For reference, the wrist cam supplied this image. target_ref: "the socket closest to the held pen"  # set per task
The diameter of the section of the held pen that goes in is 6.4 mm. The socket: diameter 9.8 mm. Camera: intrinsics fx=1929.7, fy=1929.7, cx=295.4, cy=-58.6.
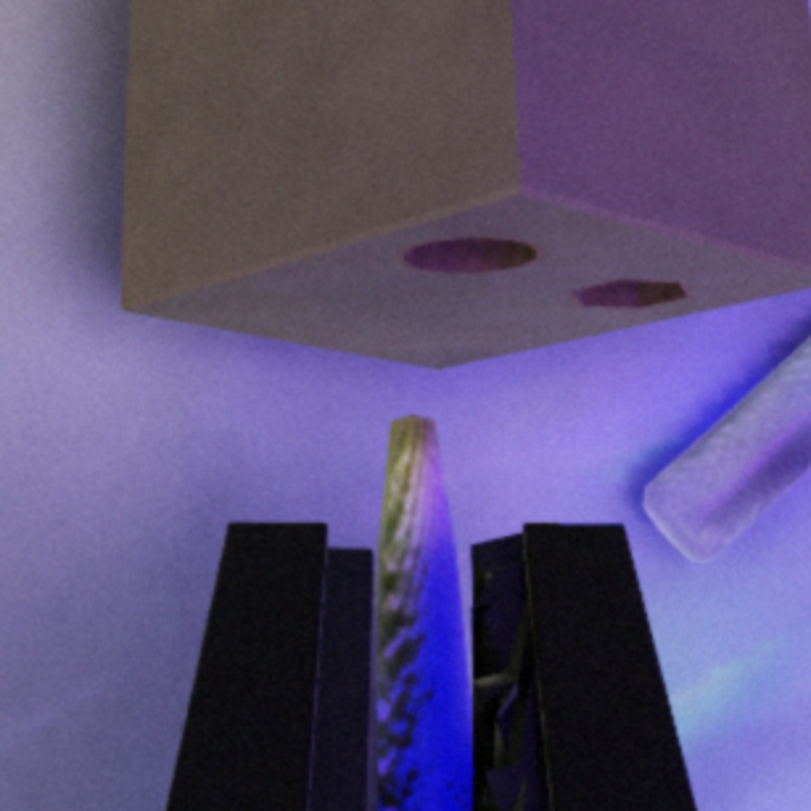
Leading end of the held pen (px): [412, 414]
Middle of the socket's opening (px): [470, 256]
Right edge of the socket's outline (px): [537, 254]
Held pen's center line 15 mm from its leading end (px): [419, 634]
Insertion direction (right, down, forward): [-0.01, -0.91, 0.41]
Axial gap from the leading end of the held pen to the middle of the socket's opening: 11.2 mm
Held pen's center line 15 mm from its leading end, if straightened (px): [419, 633]
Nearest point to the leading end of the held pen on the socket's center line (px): [476, 409]
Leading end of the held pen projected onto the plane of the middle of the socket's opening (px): [408, 263]
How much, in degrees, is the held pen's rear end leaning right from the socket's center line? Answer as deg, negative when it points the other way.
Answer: -0.1
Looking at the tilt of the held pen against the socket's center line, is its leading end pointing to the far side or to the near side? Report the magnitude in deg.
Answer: Near side, 1.7°
